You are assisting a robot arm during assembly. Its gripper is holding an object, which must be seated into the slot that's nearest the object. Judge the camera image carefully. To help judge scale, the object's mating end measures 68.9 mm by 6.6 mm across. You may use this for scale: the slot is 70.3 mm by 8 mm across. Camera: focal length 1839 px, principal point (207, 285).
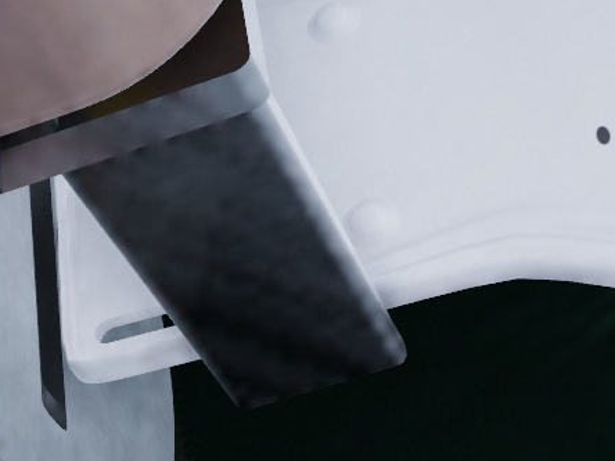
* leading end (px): (61, 212)
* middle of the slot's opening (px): (41, 214)
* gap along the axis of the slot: 2.5 mm
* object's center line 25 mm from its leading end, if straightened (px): (203, 166)
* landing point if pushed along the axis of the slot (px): (47, 217)

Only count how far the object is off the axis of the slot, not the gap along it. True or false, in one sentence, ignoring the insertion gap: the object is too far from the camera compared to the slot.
True, it is too far from the camera.

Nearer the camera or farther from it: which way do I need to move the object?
Nearer the camera.

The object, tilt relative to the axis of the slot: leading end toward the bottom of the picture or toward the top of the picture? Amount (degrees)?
up, 0.3 degrees

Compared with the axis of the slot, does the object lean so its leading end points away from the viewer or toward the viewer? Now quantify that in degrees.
away, 0.3 degrees

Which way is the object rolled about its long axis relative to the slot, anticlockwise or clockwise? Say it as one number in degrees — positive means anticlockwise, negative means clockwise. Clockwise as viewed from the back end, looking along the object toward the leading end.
-1.5

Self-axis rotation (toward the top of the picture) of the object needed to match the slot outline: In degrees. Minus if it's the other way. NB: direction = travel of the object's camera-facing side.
-1.5
